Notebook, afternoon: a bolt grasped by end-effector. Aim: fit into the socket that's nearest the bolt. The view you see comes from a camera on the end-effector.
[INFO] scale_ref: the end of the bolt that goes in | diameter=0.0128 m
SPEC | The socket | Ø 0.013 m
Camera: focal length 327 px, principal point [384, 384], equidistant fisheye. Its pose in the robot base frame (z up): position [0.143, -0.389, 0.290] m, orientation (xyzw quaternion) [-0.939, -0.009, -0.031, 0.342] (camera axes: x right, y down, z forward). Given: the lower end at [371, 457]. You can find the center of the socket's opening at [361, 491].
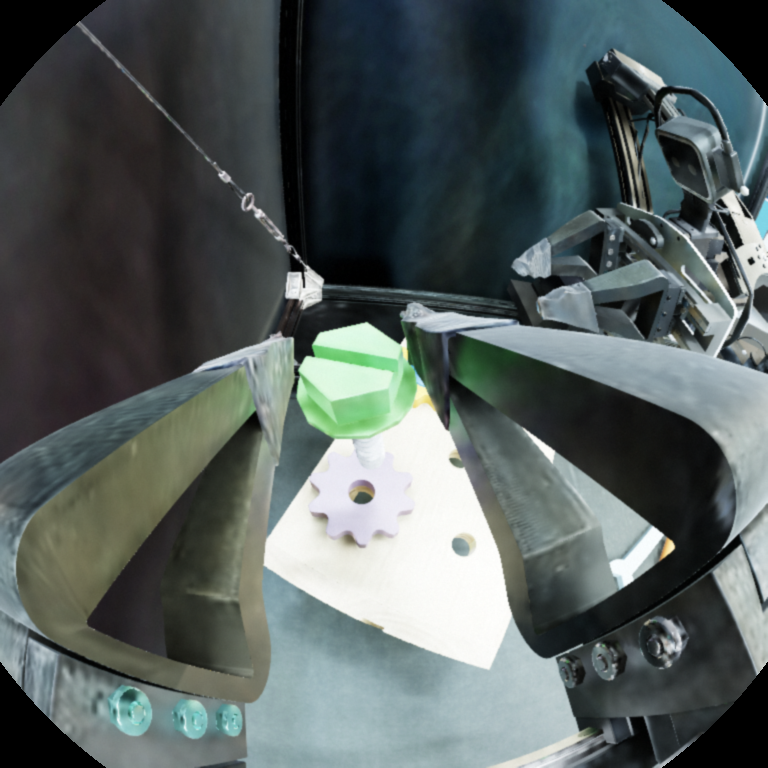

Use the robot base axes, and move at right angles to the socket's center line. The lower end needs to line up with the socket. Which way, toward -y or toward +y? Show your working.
Move to the right ≈ -3.8 mm, along [1.00, -0.02, 0.00]
Move further from the camera ≈ -1.4 mm, along [0.02, 1.00, 0.00]
y: -3.8 × -0.02 + -1.4 × 1.0 = -1.3 mm
Final answer: -y
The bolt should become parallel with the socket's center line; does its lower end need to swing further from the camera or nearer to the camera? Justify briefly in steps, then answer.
If it were straight, the bolt would be seen about 27° from end-on
It's seen about 25° from end-on
Its tail end leans 27 - 25 = 2° nearer to the camera, so its lower end points further from the camera
Final answer: nearer
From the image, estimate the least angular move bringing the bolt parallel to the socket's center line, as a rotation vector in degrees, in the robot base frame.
[-3, 7, 0]
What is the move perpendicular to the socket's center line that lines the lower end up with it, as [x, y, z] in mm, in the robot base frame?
[-3.8, -1.4, 0.0]
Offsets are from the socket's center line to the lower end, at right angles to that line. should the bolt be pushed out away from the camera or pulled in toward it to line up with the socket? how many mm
pulled in toward the camera, 1.4 mm
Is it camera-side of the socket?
No.
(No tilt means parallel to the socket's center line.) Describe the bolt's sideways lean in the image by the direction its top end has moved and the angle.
Left, 7°
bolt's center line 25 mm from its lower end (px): [364, 427]
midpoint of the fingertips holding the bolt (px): [347, 332]
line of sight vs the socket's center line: 21°
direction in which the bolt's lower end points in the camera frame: [0.06, 0.60, 0.80]
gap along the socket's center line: 35.3 mm
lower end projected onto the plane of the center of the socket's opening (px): [369, 489]
